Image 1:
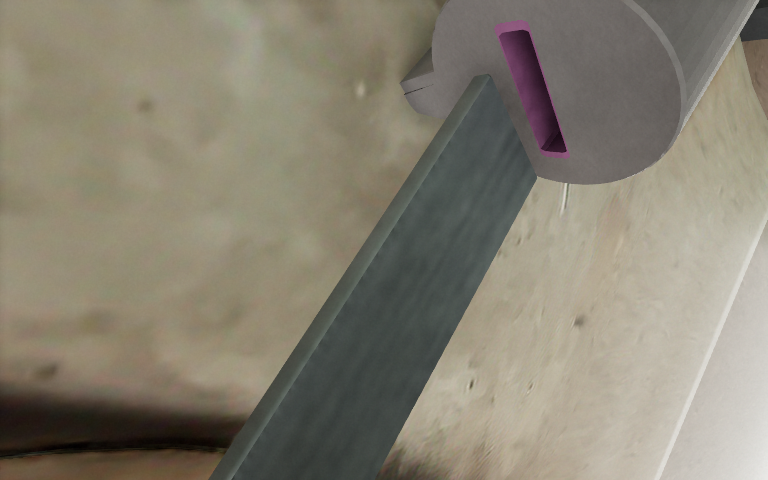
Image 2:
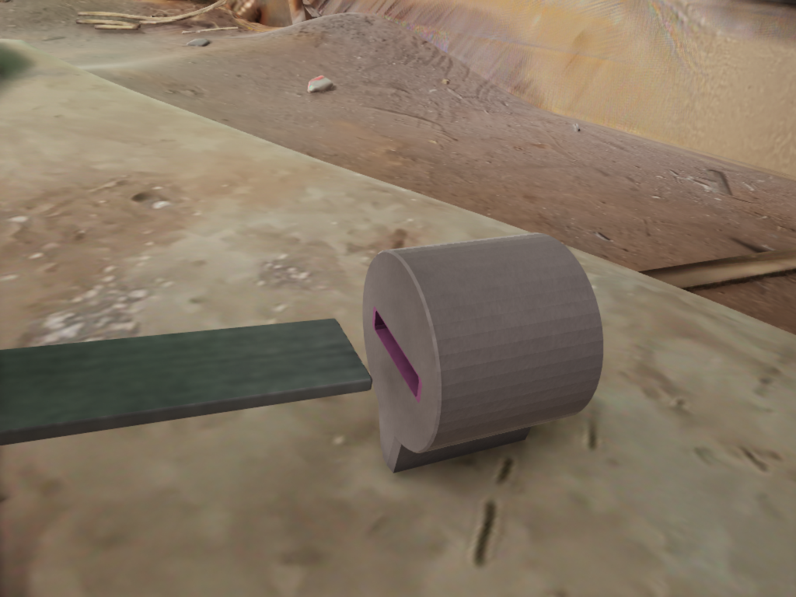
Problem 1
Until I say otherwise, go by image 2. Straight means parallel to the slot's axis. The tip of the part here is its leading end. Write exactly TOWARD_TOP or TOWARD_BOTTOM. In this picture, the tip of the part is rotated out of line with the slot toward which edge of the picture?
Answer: TOWARD_BOTTOM
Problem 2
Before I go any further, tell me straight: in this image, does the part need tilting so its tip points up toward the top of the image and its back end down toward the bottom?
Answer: Yes
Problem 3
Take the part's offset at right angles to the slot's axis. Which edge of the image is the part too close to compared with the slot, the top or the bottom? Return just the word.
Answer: top
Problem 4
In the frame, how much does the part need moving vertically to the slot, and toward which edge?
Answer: 1.5 mm, toward the bottom edge
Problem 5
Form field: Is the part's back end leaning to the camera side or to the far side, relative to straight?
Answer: The back end leans 5° to the camera side.
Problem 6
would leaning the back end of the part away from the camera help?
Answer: yes
